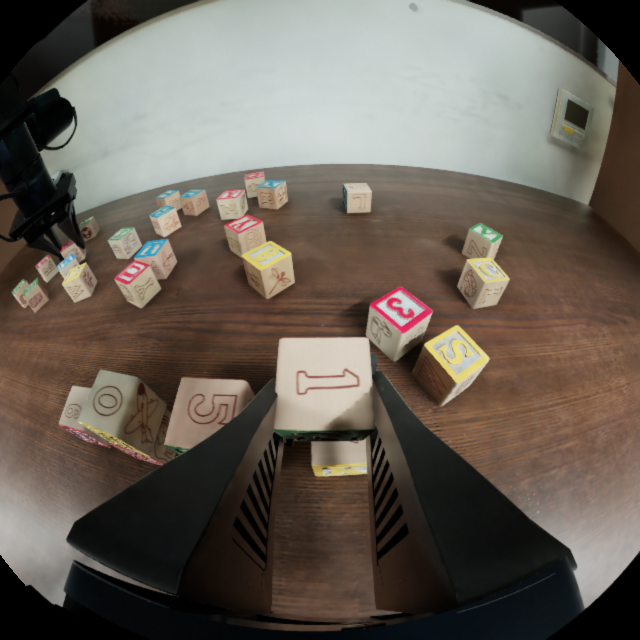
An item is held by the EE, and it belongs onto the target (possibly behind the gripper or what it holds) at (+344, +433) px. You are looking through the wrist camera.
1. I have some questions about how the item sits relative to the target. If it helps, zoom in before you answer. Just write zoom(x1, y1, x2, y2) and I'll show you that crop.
zoom(250, 340, 430, 520)
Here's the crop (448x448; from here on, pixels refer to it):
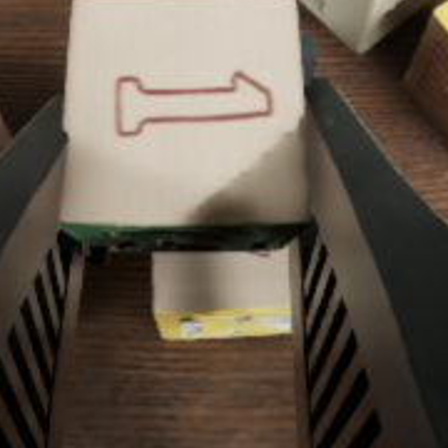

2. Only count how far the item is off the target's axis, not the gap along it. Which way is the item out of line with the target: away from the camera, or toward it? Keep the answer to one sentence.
It is out of line away from the camera.

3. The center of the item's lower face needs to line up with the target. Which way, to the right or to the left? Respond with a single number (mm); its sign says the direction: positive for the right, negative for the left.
+8.7

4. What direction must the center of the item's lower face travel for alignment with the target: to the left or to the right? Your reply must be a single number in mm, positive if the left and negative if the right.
-8.7

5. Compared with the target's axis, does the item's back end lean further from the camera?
No

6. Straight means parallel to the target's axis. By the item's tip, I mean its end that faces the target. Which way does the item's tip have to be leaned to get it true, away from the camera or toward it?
Toward

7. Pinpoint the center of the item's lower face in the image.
(186, 160)

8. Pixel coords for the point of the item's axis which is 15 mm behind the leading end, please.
(185, 135)

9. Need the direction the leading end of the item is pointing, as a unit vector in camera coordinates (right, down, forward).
[0.03, 0.52, 0.86]

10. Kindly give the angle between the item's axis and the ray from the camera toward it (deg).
13°

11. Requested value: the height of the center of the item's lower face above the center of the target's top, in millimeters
18.7 mm

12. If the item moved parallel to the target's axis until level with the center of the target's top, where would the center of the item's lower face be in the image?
(188, 201)

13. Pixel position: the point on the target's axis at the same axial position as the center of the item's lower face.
(240, 195)
